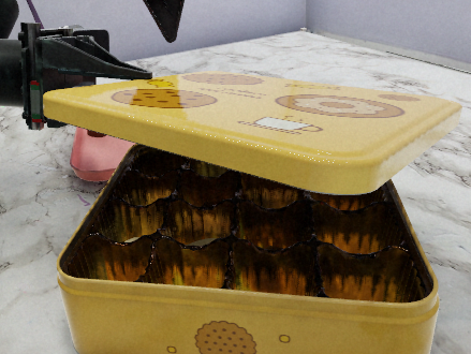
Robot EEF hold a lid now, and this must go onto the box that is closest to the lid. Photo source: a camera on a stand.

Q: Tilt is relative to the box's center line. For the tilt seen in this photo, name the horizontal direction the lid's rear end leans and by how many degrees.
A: Right, 8°
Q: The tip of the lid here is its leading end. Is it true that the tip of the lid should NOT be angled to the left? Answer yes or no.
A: yes
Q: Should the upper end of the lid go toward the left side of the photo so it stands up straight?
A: Yes
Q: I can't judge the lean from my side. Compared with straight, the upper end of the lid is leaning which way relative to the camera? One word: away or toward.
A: away
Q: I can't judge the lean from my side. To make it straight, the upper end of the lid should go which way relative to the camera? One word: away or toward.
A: toward
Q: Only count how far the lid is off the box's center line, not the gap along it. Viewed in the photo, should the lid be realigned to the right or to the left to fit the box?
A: Left
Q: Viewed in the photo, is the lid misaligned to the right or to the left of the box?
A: Right
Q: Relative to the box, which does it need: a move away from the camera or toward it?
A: toward
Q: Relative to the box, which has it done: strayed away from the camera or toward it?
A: away
